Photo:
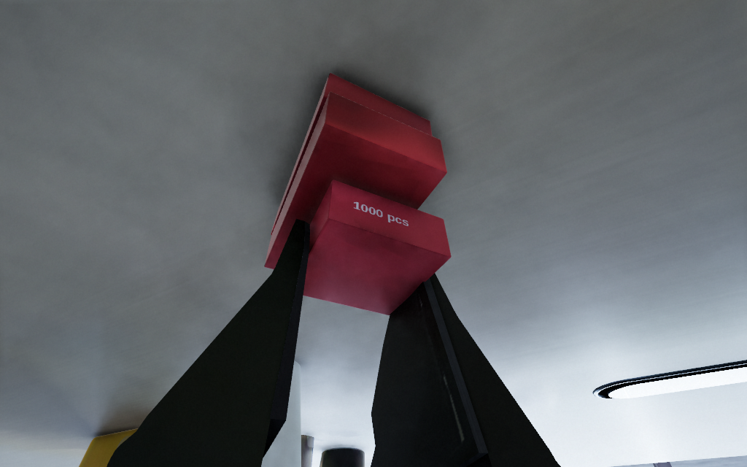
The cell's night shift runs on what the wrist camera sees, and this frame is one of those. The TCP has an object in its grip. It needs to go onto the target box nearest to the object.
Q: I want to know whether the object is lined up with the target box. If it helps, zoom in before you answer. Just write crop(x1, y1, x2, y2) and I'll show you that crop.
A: crop(190, 0, 590, 400)
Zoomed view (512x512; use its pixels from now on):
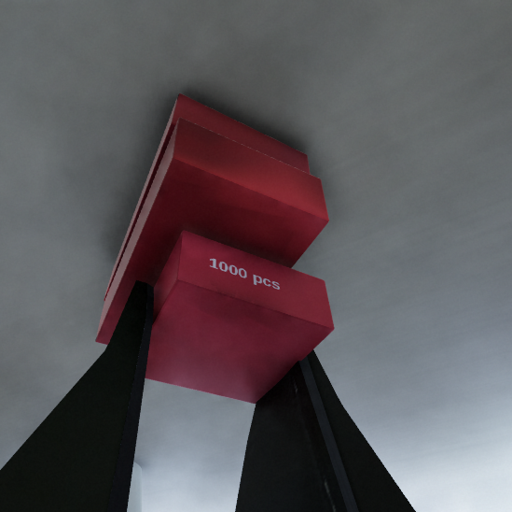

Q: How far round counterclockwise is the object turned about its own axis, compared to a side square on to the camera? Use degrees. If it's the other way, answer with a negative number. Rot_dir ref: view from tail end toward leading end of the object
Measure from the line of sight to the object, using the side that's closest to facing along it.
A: -25

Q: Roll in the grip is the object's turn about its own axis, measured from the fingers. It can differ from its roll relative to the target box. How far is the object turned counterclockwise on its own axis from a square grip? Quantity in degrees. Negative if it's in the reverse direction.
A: 0

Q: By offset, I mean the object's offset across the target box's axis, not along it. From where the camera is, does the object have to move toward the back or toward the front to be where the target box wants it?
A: front
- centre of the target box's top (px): (195, 290)
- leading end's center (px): (224, 304)
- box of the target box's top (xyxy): [93, 154, 330, 371]
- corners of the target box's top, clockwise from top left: (172, 154), (330, 221), (209, 371), (93, 342)
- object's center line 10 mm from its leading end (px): (223, 332)
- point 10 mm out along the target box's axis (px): (193, 318)
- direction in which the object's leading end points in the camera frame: [-0.01, -0.74, 0.67]
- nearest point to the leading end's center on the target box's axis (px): (195, 294)
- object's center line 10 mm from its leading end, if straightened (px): (224, 333)
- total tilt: 0°
